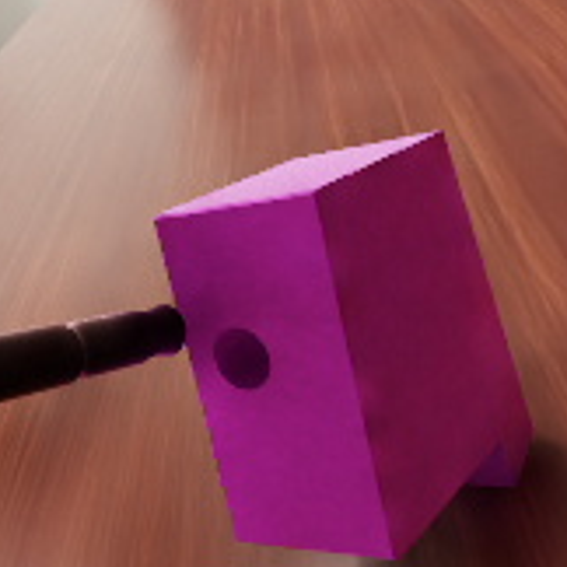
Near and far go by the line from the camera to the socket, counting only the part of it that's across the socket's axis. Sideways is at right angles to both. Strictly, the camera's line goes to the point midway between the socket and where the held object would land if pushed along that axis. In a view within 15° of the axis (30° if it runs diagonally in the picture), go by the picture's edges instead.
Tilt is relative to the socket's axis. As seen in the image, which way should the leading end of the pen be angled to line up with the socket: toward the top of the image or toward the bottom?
top

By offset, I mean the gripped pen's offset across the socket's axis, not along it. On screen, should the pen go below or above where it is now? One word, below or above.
below

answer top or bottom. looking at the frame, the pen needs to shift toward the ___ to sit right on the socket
bottom

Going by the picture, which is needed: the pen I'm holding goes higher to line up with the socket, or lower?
lower

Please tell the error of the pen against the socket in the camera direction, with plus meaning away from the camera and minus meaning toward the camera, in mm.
+6.5 mm

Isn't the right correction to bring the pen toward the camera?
Yes

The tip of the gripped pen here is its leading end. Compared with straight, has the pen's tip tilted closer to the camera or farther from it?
Farther from the camera.

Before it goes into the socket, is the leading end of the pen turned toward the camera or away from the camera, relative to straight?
away
